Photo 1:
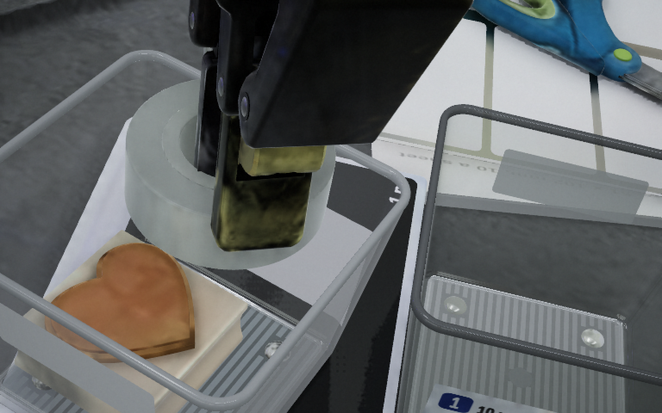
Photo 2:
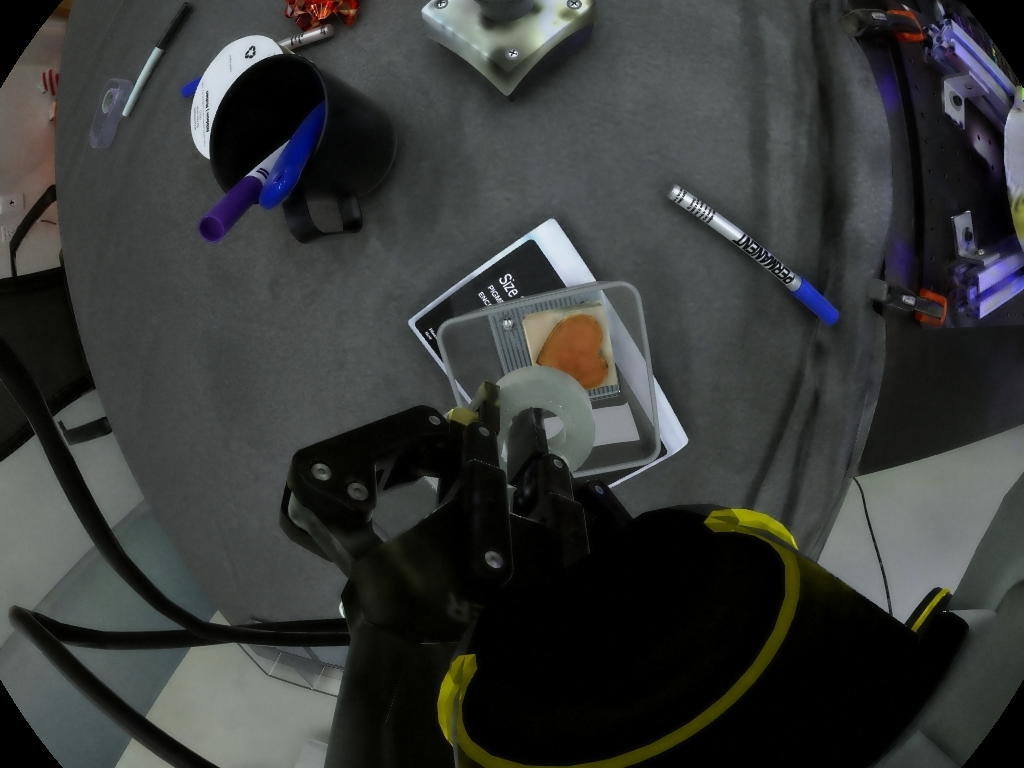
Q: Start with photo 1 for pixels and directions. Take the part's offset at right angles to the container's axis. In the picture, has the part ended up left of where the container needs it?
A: No

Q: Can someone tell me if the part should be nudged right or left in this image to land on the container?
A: It should be nudged left.

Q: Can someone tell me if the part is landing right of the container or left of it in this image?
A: It's landing right of it.

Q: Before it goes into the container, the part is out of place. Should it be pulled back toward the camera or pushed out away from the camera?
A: Pulled back

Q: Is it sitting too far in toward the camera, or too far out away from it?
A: Too far out away from it
